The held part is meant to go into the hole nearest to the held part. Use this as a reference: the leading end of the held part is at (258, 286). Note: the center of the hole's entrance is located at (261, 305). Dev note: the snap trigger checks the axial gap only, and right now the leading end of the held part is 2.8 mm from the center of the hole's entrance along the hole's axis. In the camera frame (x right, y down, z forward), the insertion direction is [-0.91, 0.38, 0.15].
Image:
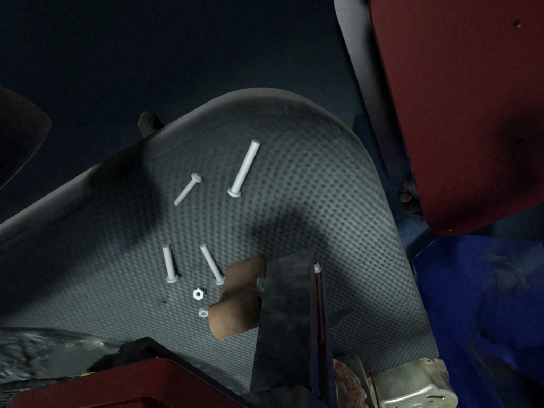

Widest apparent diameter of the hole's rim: 20 px
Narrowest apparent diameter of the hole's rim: 6 px
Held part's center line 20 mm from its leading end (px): (291, 275)
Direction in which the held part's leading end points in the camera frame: [-0.86, 0.36, 0.37]
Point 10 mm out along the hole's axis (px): (278, 299)
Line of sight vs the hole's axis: 73.3°
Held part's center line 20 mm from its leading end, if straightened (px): (293, 273)
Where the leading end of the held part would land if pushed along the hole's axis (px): (254, 288)
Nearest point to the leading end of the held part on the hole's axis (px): (266, 303)
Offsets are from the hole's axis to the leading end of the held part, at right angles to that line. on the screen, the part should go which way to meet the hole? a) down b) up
a
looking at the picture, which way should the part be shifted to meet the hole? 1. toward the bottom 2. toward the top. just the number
1
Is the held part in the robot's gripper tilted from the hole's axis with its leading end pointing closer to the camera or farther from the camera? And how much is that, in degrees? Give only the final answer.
12.7° farther
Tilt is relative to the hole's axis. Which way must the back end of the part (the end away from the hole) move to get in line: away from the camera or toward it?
Away from the camera
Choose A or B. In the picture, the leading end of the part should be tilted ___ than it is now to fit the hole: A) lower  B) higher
A
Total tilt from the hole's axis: 13.1°
